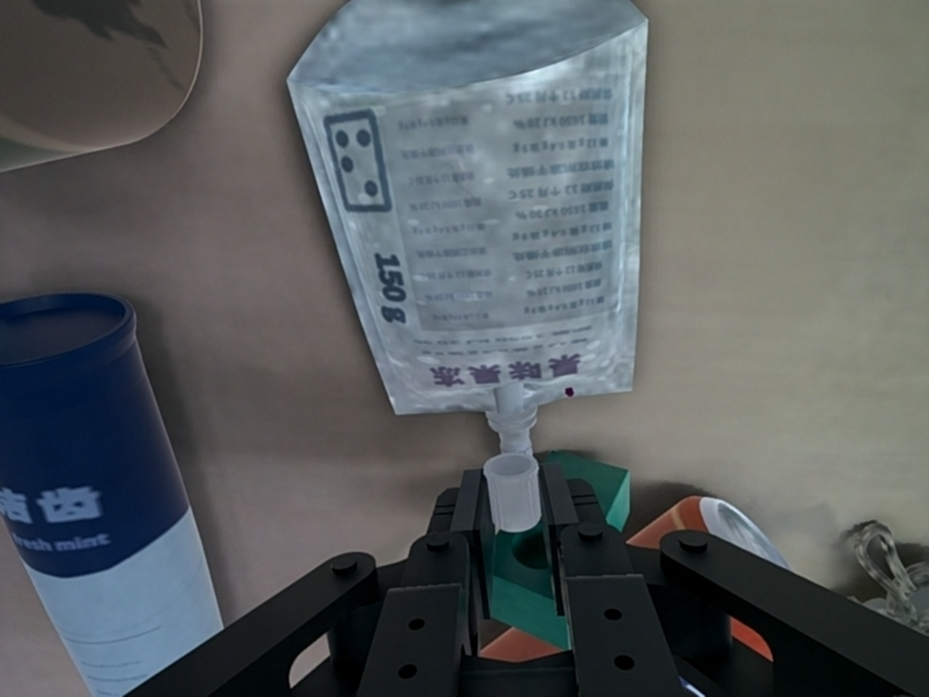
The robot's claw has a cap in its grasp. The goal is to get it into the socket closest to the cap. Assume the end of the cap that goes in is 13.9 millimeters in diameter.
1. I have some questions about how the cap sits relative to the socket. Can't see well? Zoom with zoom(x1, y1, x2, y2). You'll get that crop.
zoom(410, 430, 590, 610)
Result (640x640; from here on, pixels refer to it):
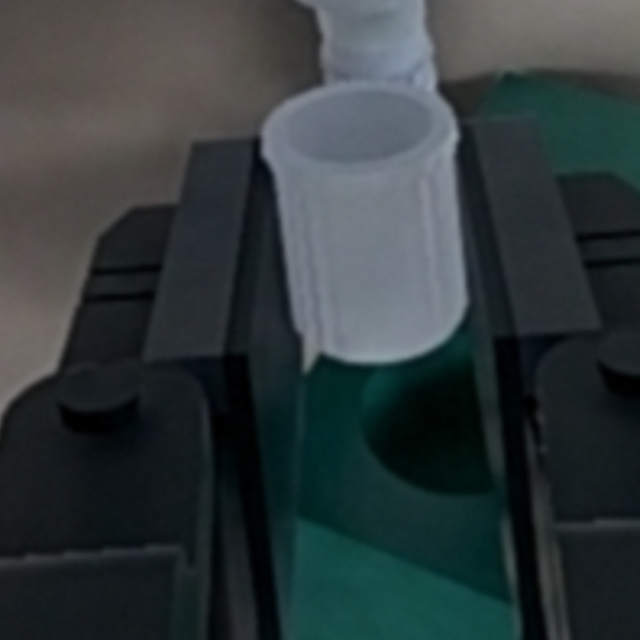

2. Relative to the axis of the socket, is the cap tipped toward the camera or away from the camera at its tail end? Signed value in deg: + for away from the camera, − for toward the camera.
+13
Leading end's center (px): (380,319)
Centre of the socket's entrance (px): (459,410)
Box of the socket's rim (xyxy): [359, 332, 562, 495]
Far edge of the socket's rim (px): (449,333)
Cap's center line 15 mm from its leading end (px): (360,148)
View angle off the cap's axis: 57°
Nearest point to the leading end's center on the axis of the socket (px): (449,312)
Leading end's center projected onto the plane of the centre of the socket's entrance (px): (392,416)
